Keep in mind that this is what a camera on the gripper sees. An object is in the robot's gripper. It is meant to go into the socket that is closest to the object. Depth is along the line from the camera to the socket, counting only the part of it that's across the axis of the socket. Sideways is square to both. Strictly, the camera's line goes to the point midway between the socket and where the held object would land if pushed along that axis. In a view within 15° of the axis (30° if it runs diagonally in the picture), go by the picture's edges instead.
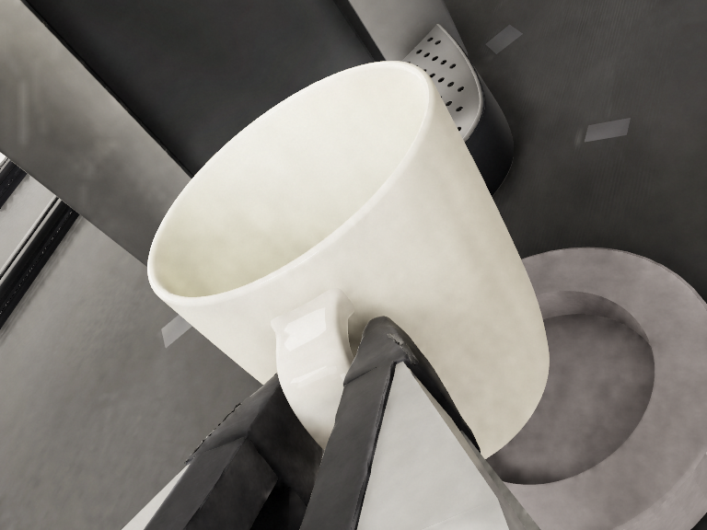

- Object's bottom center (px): (453, 387)
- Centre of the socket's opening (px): (540, 380)
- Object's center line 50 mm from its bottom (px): (364, 275)
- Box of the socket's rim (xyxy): [441, 291, 654, 484]
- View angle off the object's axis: 46°
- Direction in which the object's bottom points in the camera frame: [0.53, 0.66, 0.53]
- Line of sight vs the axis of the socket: 38°
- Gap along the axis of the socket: 27.4 mm
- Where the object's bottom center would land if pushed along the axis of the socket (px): (492, 431)
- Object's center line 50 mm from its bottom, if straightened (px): (365, 286)
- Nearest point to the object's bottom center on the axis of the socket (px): (505, 332)
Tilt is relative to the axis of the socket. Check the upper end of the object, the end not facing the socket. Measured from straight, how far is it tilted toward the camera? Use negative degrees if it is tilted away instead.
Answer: -5°
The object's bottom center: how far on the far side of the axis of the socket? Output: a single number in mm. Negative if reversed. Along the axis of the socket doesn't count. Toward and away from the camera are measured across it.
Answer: -4.2
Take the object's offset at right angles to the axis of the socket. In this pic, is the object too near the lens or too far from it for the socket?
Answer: Too near
